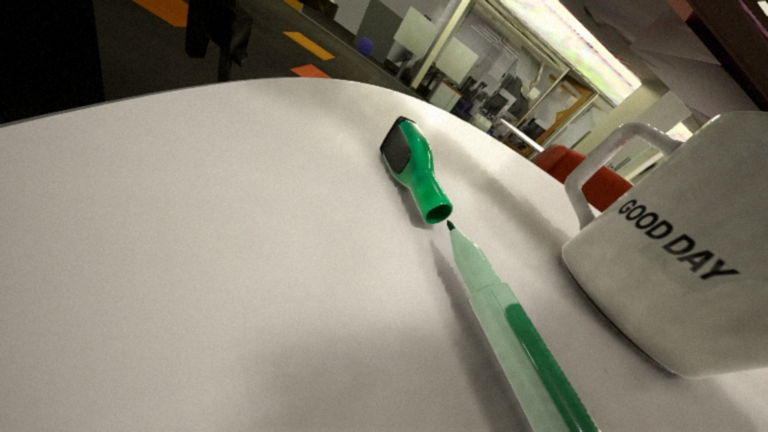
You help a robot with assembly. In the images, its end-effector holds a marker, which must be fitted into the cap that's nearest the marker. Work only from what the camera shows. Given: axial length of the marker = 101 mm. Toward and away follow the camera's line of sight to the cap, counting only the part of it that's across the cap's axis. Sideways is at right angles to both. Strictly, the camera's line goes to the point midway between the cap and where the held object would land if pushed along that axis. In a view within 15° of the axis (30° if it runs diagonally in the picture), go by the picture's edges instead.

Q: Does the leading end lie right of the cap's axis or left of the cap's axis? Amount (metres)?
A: Right, 0.002 m
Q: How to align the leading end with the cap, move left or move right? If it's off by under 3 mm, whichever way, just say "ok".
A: ok
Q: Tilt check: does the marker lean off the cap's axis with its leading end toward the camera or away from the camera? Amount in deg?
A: Away, 1.1 degrees
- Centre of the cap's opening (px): (438,214)
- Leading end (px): (446,219)
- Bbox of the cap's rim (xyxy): [425, 204, 451, 223]
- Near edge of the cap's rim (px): (434,207)
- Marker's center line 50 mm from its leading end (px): (558,417)
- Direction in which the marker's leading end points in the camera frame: [-0.25, -0.73, 0.63]
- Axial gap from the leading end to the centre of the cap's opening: 0.004 m
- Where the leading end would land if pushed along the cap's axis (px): (441,210)
